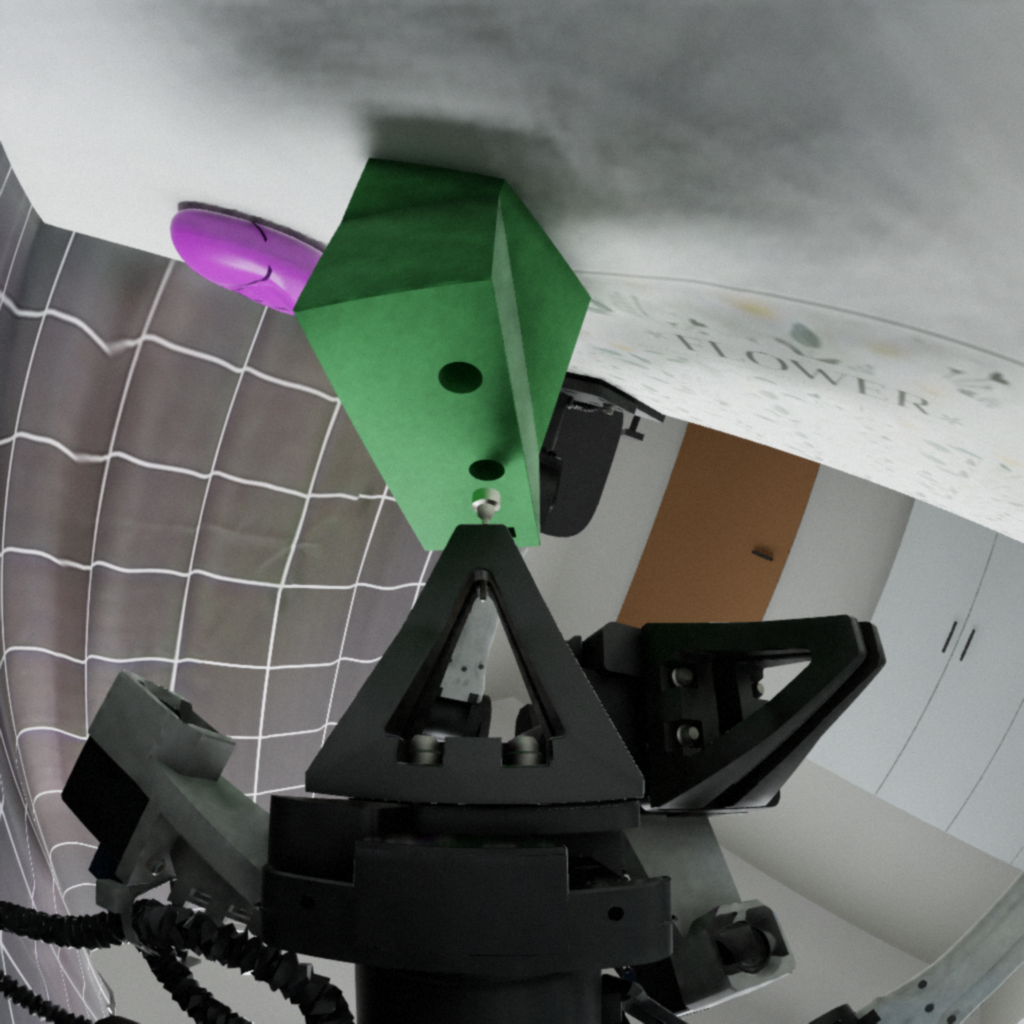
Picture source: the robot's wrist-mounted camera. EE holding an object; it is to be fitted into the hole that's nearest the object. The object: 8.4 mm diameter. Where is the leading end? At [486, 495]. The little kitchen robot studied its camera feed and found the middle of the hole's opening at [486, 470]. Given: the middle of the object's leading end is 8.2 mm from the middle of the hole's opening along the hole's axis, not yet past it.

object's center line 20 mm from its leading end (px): [484, 554]
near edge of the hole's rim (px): [487, 459]
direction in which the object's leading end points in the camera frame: [0.00, -0.85, 0.52]
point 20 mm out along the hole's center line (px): [483, 526]
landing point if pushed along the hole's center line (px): [487, 473]

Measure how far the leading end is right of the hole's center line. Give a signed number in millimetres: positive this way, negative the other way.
0

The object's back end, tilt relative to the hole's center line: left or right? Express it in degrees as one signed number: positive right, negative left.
1

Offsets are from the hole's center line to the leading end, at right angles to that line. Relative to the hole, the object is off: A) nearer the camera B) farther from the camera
B

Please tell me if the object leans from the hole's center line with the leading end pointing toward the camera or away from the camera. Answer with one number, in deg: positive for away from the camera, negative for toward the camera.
0
